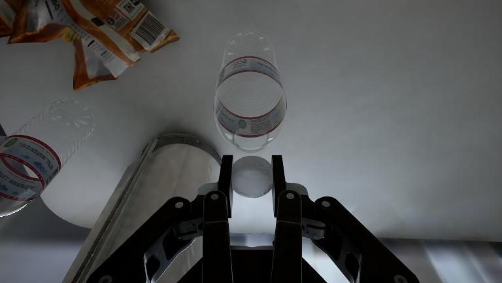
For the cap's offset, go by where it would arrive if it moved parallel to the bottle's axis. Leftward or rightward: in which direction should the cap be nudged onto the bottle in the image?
Leftward

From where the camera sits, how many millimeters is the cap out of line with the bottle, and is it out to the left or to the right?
1.6 mm, to the right

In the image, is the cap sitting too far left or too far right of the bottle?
Right

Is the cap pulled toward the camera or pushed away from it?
pushed
